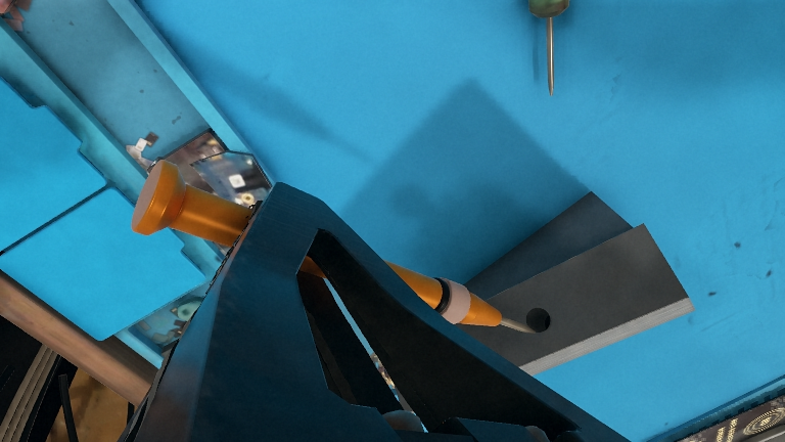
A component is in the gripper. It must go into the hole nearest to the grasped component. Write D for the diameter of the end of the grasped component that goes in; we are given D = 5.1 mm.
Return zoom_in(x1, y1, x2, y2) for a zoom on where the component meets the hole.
zoom_in(440, 260, 560, 380)
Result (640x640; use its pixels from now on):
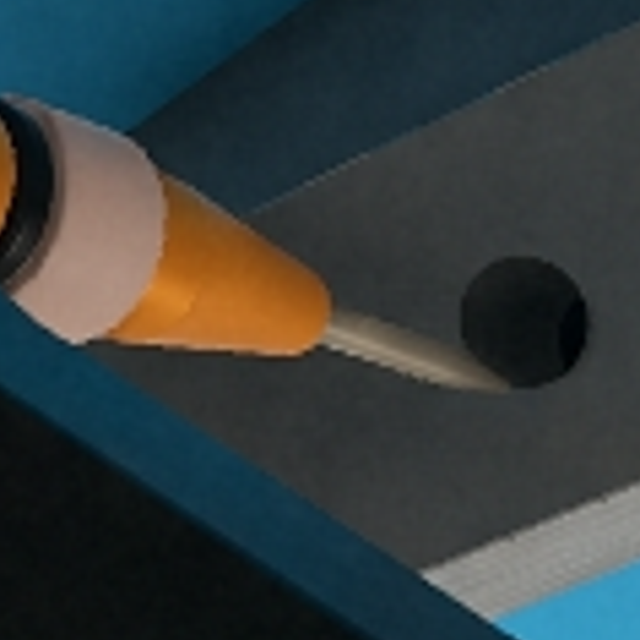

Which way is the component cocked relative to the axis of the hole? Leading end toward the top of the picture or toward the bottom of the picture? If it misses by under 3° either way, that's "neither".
Down

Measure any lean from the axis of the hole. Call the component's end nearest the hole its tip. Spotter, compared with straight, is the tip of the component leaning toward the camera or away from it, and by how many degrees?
Toward the camera, 19.2°

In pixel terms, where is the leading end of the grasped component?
[504, 386]

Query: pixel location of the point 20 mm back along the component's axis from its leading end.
[273, 303]

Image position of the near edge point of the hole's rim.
[588, 333]

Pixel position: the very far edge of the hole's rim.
[459, 310]

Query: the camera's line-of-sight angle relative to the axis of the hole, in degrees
16.8

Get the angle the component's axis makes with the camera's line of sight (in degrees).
36.5

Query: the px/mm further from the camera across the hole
17.8

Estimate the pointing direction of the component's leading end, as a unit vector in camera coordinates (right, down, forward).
[0.75, 0.34, 0.57]

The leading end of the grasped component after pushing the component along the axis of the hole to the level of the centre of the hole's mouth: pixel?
[513, 387]

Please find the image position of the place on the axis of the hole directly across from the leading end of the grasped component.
[513, 319]
